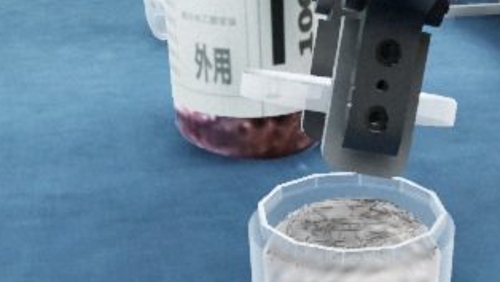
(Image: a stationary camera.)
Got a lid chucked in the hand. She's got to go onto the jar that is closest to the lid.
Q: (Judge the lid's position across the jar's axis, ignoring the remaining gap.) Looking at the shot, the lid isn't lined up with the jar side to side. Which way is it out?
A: Left

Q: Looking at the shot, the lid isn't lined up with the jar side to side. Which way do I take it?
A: Right

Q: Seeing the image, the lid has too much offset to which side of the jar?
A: The left

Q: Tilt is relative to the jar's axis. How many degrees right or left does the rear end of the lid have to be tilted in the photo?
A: 7.4° left.

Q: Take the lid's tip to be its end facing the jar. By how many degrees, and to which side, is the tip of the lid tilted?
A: 7.4° to the left

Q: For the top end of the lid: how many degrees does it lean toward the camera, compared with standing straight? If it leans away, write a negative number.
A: -16.0°

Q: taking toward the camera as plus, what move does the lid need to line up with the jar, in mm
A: +10.4 mm

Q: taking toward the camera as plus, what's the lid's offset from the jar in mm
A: -10.4 mm

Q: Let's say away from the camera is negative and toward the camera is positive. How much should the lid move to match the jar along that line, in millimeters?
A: +10.4 mm
